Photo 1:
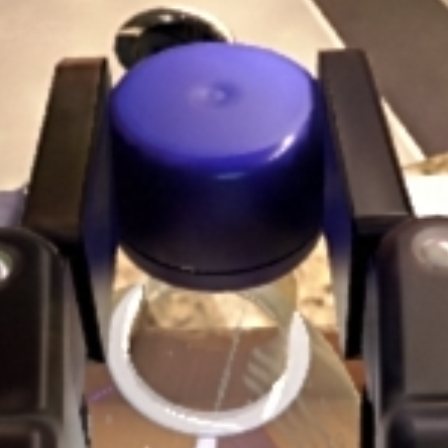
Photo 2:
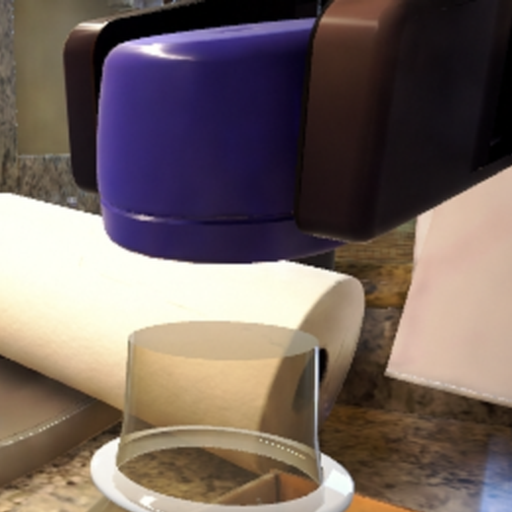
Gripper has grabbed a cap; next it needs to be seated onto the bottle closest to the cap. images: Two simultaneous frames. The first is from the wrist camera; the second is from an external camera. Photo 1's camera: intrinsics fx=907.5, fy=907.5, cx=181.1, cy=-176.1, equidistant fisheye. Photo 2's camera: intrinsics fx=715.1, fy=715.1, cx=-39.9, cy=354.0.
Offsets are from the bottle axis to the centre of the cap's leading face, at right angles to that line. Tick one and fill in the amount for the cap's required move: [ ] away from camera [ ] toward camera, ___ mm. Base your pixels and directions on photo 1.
Toward camera, 1.5 mm

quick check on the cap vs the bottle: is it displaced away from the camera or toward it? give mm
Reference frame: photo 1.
away from the camera, 1.5 mm

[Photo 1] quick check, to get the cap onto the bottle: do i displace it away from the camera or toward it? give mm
toward the camera, 1.5 mm

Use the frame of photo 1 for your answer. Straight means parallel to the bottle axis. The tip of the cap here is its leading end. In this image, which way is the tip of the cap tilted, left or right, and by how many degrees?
Right, 8 degrees

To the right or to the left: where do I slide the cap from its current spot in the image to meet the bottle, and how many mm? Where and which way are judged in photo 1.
To the right, 2.3 mm

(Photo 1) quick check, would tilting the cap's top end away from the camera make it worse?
yes
